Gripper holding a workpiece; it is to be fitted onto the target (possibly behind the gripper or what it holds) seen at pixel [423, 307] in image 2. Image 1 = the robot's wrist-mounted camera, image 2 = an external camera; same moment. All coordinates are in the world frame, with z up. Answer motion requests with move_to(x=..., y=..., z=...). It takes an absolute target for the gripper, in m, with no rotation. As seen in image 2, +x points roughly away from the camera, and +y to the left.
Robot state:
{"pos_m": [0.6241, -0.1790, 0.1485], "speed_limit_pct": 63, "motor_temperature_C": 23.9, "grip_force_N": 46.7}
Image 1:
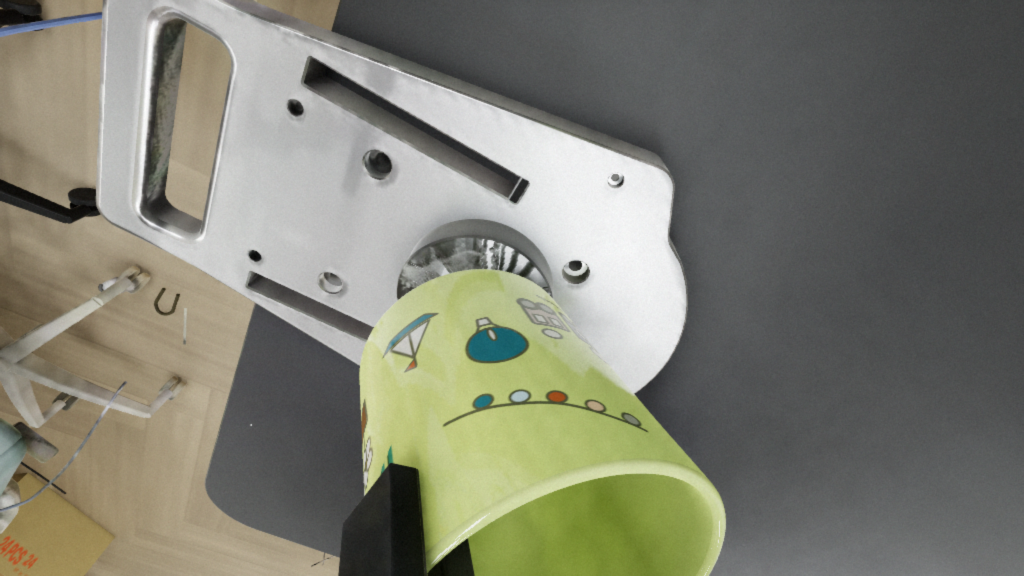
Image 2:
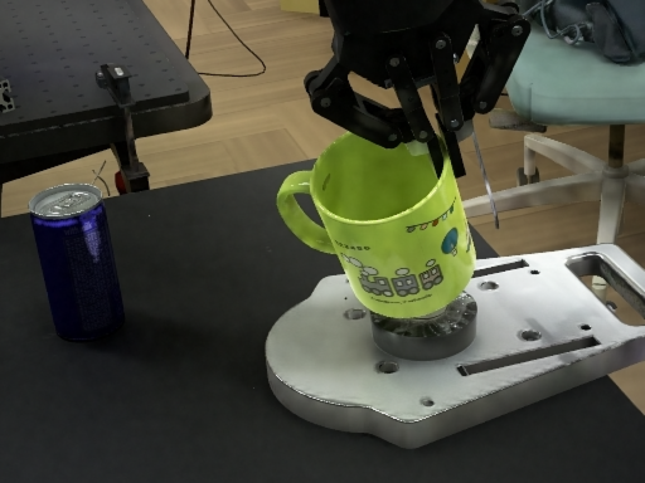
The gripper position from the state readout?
[0.6241, -0.1790, 0.1485]
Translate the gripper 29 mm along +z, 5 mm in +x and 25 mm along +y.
move_to(x=0.6291, y=-0.1540, z=0.1775)
